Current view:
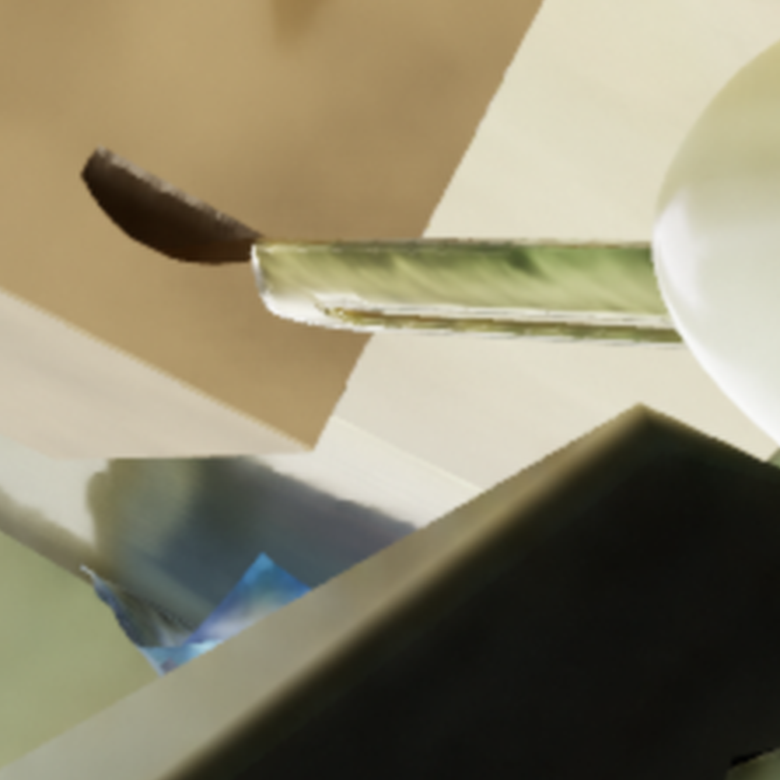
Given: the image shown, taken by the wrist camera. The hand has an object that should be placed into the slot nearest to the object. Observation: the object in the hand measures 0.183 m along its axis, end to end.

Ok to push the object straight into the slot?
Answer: No. Shift the object 5.7 mm toward the top of the picture and 2.4 mm to the near side. Then push it straight in.
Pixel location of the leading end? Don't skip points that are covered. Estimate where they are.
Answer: (278, 307)
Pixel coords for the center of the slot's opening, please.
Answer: (166, 219)
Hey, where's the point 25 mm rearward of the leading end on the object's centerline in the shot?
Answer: (463, 295)
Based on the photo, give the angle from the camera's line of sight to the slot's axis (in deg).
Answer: 20
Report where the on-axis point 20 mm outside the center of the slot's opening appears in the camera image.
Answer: (302, 199)
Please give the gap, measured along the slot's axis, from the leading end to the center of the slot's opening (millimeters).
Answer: 8.4
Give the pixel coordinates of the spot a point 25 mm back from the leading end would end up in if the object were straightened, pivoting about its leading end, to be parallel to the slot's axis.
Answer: (466, 289)
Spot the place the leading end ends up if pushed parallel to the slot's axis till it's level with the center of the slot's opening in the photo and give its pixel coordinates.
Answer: (222, 313)
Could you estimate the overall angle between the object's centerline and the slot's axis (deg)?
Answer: 1
